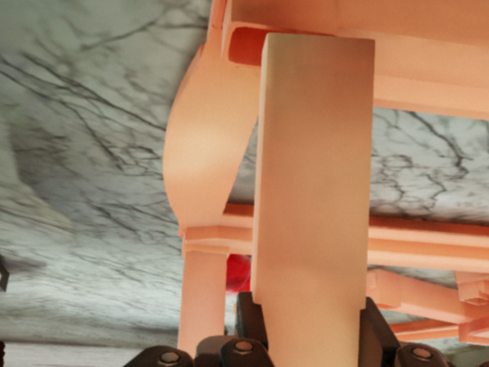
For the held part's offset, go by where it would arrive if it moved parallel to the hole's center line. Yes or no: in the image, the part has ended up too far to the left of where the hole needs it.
No
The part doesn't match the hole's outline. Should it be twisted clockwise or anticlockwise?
clockwise
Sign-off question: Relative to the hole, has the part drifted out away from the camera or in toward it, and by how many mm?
In toward the camera, 10.5 mm
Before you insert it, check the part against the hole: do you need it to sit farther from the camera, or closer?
Farther
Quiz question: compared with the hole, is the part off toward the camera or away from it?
Toward it
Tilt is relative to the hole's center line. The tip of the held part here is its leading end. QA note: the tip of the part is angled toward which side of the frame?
Right
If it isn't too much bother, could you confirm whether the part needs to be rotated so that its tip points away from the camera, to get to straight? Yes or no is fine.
Yes
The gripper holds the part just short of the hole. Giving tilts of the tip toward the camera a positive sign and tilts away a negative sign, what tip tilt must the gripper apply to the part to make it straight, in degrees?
-19°
